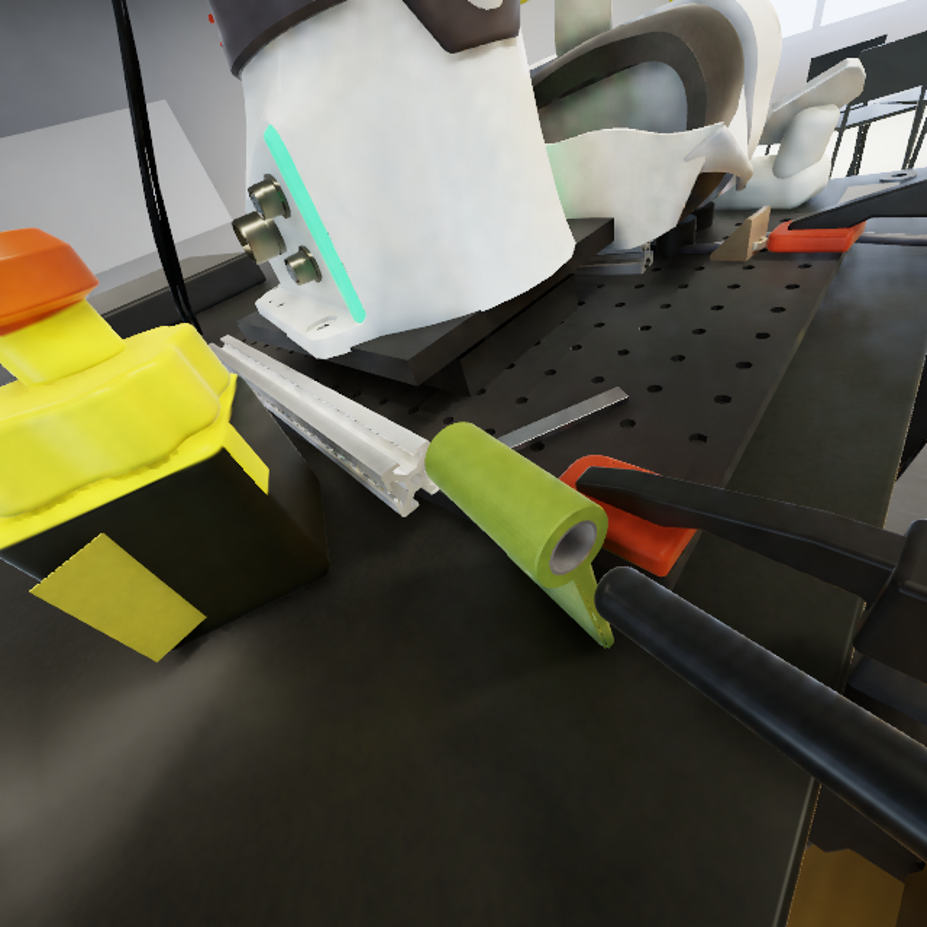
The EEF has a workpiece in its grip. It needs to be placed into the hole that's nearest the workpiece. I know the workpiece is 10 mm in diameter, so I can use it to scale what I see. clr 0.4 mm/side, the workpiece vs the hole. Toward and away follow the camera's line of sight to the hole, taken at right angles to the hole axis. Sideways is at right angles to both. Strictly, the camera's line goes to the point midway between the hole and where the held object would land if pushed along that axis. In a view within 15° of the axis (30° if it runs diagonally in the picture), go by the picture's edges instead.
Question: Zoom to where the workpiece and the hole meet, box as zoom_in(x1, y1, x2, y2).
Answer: zoom_in(500, 450, 840, 790)
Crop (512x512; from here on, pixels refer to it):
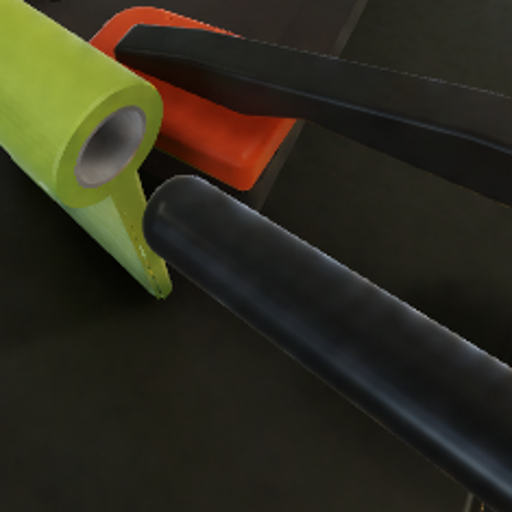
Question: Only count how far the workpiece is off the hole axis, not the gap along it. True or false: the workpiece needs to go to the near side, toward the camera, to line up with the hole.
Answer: True
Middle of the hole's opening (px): [111, 147]
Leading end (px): [159, 202]
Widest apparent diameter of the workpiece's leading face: 78 px
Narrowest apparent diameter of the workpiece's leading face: 34 px
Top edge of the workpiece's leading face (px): [180, 170]
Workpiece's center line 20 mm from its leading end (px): [336, 324]
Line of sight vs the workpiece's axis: 66°
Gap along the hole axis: 8.3 mm
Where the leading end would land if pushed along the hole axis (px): [108, 160]
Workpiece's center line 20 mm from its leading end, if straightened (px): [326, 339]
